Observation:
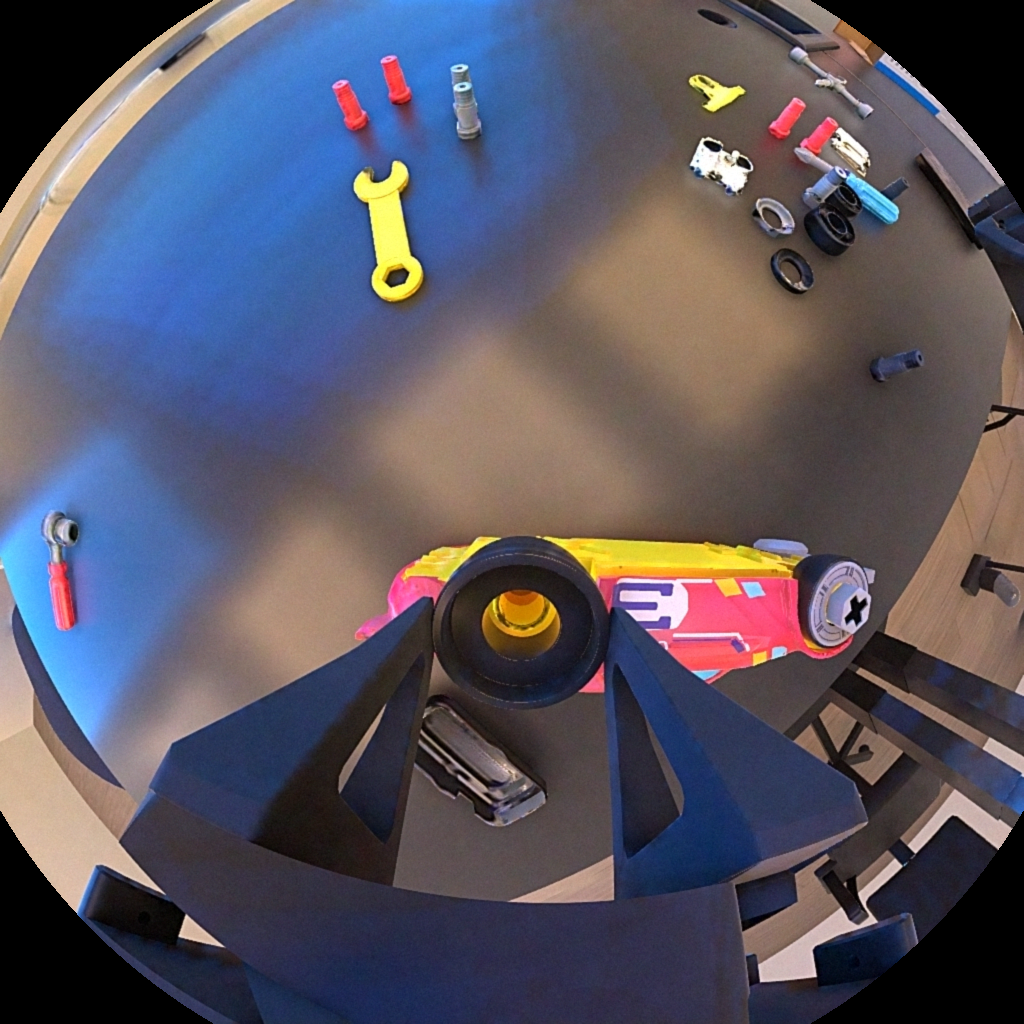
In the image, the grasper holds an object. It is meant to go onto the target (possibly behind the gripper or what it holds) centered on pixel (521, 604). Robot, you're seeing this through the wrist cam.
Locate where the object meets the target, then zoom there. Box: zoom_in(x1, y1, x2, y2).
zoom_in(420, 510, 640, 730)
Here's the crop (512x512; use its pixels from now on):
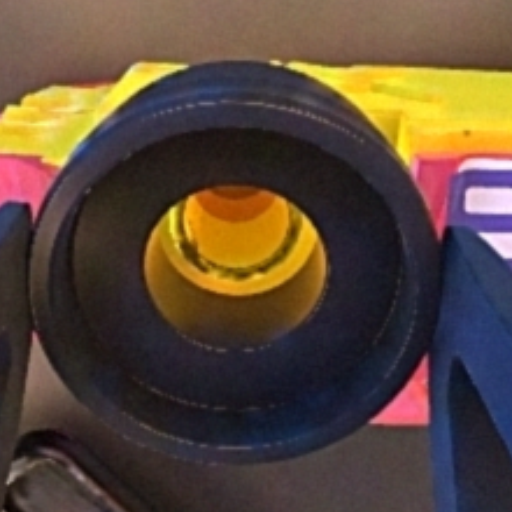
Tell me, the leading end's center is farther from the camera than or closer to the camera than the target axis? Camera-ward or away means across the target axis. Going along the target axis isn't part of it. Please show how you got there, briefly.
Leading end at (237, 221), target at (236, 220)
Gap along the axis ≈ 16.7 mm
Pushed straight on, it lands at (237, 190)
Its miss has a component of 29.9 px closer to the camera
Scale that way ≈ 6.41 px/mm
Offset = 29.9 / 6.41 = 4.7 mm
=> closer
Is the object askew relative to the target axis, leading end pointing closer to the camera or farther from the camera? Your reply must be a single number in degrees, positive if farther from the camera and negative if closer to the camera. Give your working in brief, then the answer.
If it were straight, the object would be seen about 16° from end-on
It's seen about 22° from end-on
Its back end leans 22 - 16 = 6° farther from the camera, so its leading end points closer to the camera
=> -6
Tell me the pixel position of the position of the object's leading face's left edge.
(72, 221)
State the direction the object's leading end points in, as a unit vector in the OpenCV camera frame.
[0.05, -0.16, 0.99]
